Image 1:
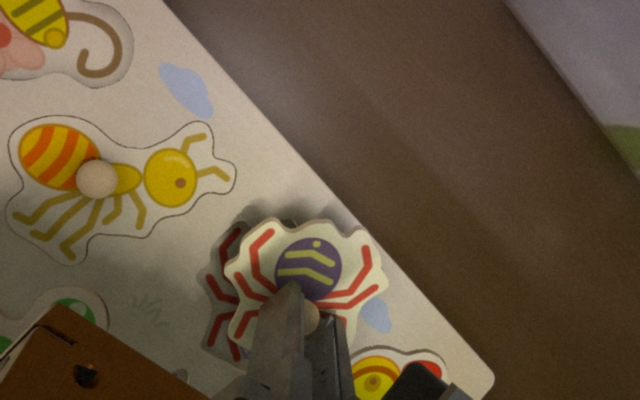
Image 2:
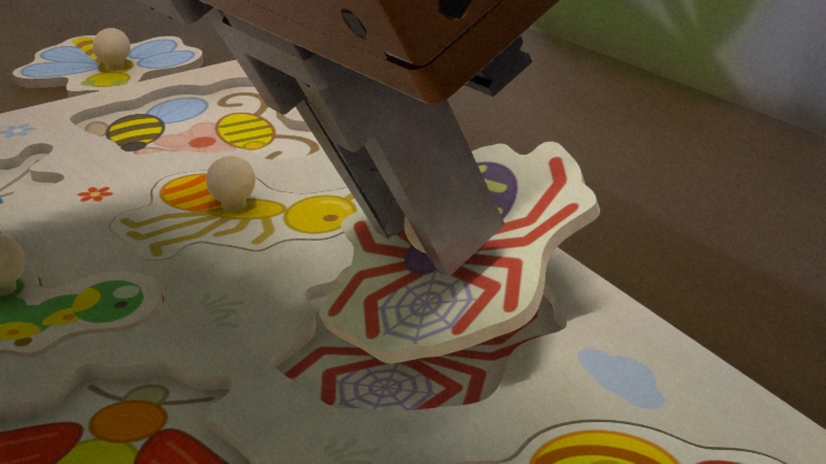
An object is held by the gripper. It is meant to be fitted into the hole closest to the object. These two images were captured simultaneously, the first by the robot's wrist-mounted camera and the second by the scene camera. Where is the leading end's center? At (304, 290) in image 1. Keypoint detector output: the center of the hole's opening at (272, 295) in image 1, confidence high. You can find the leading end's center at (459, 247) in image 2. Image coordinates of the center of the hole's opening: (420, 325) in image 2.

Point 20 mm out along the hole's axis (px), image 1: (286, 314)
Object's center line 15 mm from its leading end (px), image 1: (306, 315)
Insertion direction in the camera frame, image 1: [-0.34, -0.17, 0.93]
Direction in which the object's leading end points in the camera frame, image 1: [-0.08, -0.43, 0.90]
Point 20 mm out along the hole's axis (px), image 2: (416, 244)
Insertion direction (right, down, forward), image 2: [0.05, 0.88, 0.47]
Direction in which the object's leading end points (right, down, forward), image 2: [0.34, 0.72, 0.61]
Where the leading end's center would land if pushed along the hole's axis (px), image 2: (461, 311)
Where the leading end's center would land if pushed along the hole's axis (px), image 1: (291, 276)
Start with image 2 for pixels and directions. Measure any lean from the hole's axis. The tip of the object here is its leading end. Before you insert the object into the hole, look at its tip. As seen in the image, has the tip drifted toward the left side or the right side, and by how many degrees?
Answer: The right side, 17 degrees
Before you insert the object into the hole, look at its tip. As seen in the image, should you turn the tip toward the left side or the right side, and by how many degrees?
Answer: The left side, 17 degrees
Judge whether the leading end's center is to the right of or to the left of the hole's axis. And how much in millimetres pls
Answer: Right, 9.0 mm
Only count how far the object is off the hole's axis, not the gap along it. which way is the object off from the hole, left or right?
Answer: right
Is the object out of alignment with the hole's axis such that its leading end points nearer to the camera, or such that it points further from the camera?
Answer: Further
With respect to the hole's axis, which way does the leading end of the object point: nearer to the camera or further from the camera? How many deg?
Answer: Further, 12°
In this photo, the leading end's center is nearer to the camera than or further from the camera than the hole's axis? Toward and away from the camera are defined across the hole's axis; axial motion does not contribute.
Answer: Further
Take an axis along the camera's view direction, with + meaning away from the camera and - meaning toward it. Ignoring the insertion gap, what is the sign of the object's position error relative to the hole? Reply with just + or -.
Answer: +
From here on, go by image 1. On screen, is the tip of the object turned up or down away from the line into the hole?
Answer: up
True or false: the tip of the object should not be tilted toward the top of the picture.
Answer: True
